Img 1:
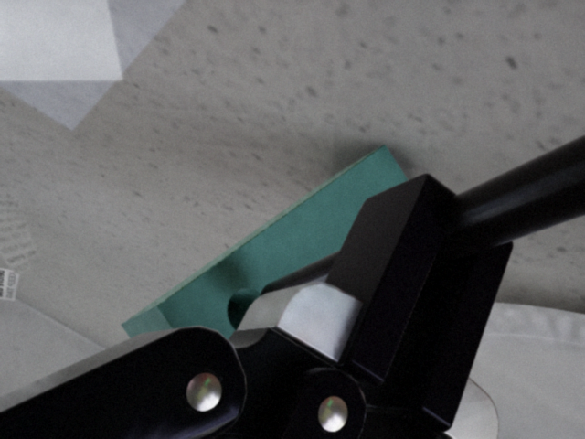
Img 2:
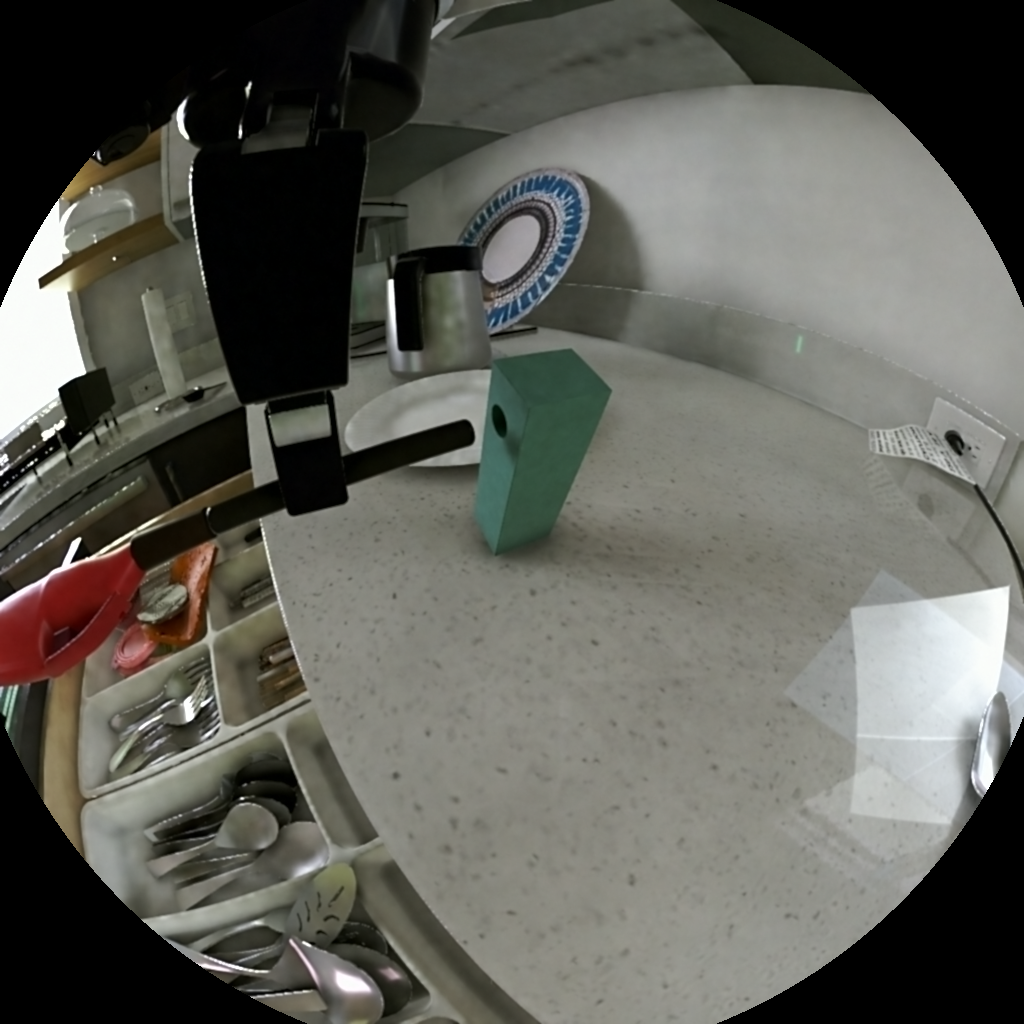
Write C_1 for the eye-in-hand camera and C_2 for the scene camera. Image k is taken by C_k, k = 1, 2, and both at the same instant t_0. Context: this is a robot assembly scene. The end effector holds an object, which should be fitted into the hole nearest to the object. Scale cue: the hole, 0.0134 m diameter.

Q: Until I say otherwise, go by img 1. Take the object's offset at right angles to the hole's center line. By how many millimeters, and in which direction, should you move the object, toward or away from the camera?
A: 2.3 mm toward the camera
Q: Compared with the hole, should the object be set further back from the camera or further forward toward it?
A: Further forward
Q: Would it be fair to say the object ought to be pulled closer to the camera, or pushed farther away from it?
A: pulled
